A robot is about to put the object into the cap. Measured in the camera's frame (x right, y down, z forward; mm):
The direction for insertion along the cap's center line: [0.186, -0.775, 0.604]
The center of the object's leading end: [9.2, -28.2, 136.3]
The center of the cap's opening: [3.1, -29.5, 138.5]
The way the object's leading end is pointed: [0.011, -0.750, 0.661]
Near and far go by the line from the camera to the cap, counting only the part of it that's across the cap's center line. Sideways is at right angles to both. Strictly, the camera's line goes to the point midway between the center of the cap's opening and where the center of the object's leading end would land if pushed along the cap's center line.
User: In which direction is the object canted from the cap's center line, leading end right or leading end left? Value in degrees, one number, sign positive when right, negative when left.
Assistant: -9.4
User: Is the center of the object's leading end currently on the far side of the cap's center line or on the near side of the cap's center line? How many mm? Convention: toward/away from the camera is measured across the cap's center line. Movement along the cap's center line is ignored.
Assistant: 1.9 mm to the near side
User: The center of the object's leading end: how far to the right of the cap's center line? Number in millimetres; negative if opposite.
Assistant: +6.2
